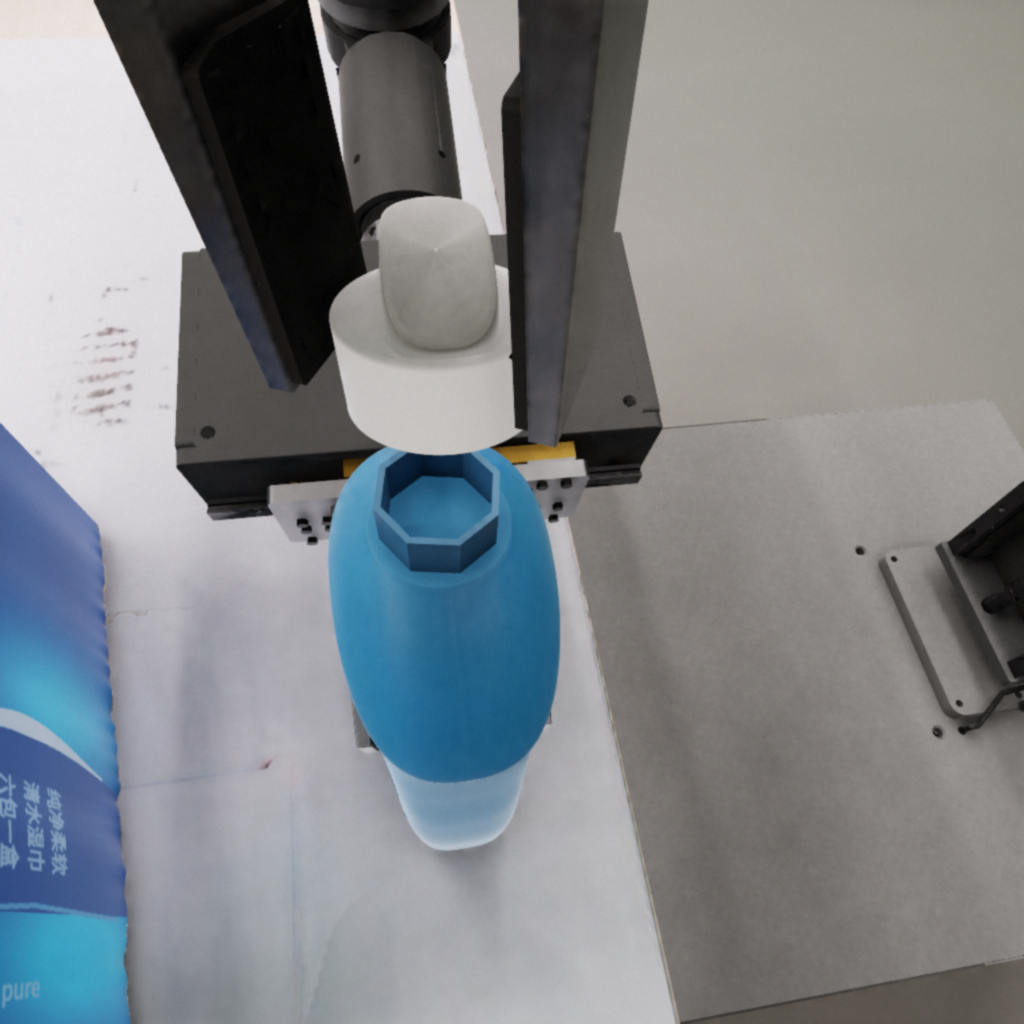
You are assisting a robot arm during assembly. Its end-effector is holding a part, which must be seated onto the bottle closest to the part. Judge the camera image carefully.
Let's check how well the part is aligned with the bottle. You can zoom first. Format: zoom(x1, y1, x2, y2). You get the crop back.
zoom(240, 190, 750, 700)
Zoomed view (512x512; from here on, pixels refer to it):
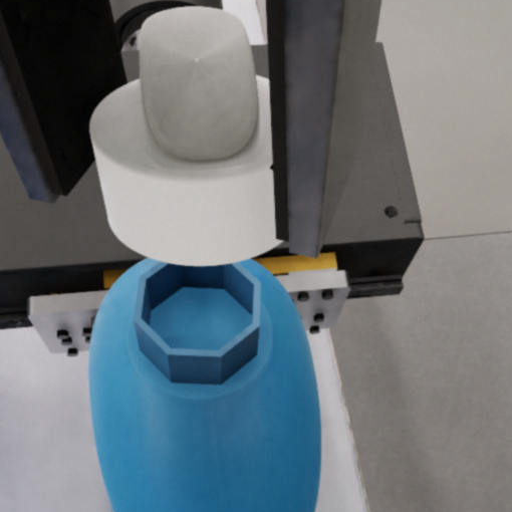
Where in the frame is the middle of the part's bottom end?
(205, 205)
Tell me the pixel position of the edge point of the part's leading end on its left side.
(107, 209)
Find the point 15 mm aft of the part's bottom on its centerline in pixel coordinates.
(200, 120)
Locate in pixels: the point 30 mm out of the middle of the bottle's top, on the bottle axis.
(193, 205)
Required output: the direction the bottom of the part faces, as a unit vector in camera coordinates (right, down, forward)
[-0.01, 0.73, 0.69]
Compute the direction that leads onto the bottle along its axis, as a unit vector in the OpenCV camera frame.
[-0.06, 0.50, 0.86]
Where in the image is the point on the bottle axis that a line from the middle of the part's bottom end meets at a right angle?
(192, 199)
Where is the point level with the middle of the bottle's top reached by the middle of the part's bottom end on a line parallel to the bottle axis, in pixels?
(209, 306)
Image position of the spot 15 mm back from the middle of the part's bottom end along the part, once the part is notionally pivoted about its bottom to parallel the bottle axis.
(203, 138)
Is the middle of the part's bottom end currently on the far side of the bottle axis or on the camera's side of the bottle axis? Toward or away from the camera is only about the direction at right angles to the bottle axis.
camera's side
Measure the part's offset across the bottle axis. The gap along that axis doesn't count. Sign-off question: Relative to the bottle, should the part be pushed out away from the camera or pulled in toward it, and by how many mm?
Out away from the camera, 1 mm
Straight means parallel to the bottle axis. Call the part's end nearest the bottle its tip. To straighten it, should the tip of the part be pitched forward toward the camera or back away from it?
The tip should be pitched back away from the camera.
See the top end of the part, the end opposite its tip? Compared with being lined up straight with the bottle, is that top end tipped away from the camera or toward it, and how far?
Away from the camera, 17 degrees.
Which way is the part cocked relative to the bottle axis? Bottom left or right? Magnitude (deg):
1° right
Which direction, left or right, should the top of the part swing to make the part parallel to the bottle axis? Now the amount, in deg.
1° right
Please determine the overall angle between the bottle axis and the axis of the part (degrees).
17
